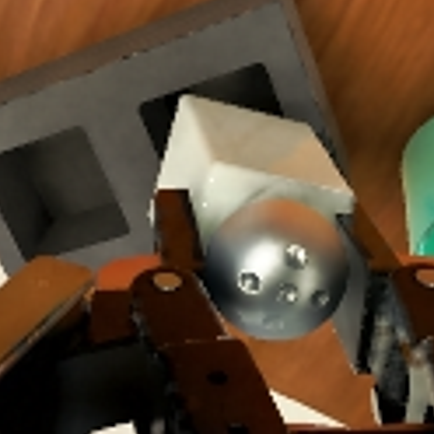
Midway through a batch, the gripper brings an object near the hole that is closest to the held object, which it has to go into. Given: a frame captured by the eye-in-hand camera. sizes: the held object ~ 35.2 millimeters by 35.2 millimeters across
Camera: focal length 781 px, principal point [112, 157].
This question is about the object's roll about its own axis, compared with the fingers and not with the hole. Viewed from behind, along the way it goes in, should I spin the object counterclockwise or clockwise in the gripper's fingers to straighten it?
counterclockwise

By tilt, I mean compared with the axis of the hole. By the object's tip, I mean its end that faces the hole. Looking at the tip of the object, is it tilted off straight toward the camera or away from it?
Away

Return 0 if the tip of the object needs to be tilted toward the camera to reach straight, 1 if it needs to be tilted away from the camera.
0

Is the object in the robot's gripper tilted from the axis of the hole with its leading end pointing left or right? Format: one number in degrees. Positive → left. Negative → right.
+9

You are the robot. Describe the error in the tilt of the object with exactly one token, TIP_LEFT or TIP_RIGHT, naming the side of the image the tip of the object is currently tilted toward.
TIP_LEFT

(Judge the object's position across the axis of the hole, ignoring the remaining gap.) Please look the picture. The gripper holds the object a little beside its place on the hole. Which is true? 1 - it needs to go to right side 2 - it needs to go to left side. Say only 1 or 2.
2

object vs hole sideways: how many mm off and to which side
3.2 mm, right

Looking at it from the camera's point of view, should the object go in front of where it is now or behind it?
front

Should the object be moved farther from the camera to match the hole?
No

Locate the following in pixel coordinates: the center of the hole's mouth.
[221, 143]

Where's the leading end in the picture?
[228, 171]

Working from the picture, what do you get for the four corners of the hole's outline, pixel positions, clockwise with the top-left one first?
[135, 105], [263, 60], [309, 182], [184, 218]

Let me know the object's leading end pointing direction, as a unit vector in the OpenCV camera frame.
[0.02, -0.24, 0.97]

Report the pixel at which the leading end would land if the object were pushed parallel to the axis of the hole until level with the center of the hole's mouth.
[230, 162]
